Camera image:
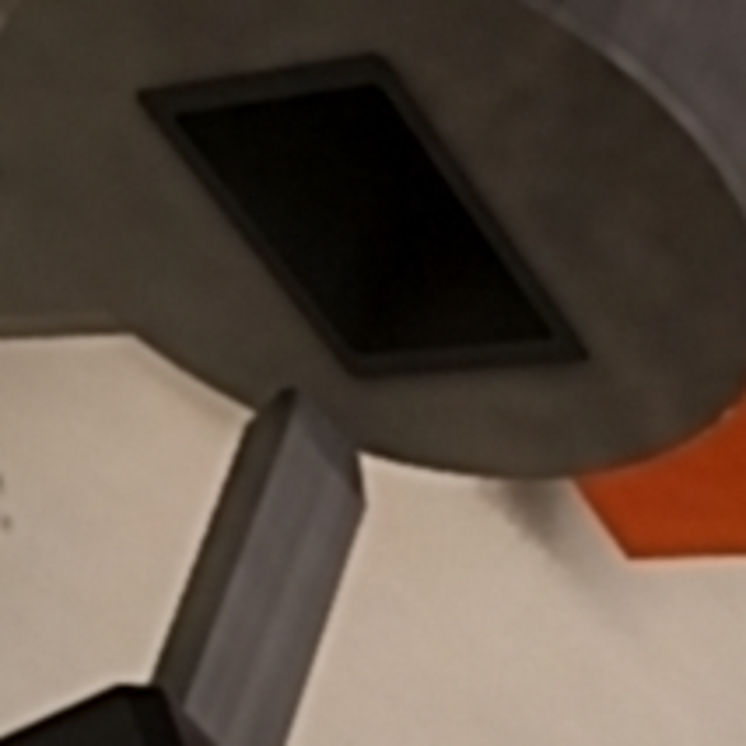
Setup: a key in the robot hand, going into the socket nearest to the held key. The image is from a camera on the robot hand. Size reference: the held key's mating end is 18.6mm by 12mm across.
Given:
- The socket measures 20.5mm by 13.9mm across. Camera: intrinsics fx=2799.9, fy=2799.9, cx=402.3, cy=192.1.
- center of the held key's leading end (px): (322,420)
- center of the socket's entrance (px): (365,227)
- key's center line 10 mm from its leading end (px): (265,580)
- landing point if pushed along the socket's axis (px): (398,246)
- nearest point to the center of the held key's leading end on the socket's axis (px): (287,401)

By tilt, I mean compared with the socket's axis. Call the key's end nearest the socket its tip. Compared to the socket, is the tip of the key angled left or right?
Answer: Left.

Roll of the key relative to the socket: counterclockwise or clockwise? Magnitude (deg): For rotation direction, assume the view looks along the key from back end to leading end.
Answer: 2° counterclockwise

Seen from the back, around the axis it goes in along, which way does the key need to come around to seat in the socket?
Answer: Clockwise

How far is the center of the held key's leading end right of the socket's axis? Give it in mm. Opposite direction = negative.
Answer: 2.1

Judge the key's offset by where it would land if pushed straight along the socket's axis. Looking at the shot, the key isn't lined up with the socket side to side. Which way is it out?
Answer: Right

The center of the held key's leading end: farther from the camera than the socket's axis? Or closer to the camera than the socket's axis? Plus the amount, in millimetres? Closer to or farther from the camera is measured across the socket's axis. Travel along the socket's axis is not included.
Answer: 0.3 mm farther
